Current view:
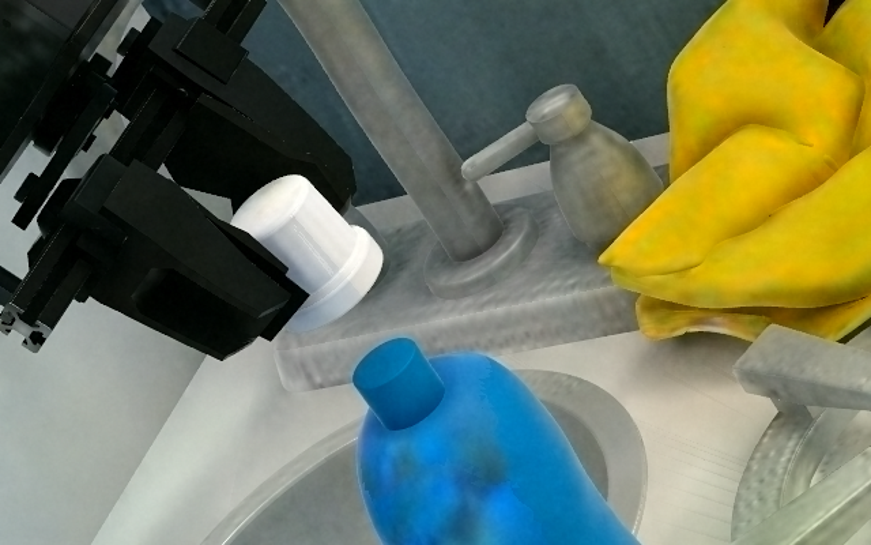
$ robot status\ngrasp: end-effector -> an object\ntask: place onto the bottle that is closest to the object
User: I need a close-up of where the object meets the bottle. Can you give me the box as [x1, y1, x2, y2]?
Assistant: [230, 120, 540, 430]
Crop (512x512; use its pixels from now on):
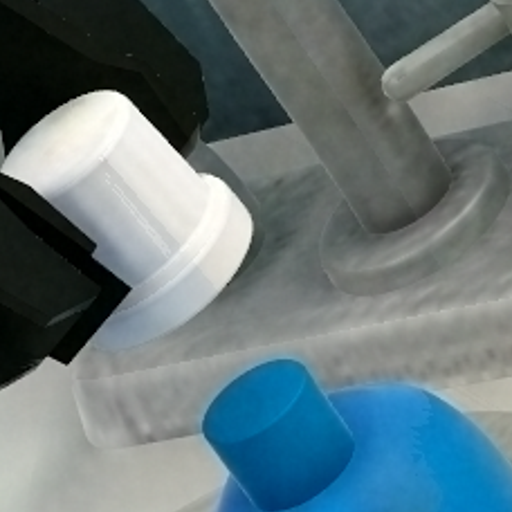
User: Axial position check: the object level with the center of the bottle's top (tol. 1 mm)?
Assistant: no
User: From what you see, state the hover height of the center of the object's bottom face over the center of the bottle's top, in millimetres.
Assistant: 20.3
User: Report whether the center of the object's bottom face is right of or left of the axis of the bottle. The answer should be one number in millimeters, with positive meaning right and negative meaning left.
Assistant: 0.3
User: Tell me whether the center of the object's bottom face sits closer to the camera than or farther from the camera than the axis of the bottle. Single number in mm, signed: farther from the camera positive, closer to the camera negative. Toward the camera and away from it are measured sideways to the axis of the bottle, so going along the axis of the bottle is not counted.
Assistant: 0.6
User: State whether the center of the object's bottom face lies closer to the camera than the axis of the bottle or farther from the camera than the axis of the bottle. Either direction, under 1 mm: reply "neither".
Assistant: neither
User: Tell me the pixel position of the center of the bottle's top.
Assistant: (252, 399)
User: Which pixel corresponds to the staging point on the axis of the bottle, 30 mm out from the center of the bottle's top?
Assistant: (128, 223)
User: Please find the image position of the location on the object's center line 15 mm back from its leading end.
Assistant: (99, 193)
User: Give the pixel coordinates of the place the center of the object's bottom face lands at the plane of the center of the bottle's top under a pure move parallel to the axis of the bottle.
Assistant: (253, 396)
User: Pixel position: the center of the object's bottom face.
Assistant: (170, 278)
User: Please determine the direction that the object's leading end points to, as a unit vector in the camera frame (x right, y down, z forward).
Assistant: [0.56, 0.69, 0.46]
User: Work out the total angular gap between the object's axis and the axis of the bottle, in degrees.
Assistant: 4
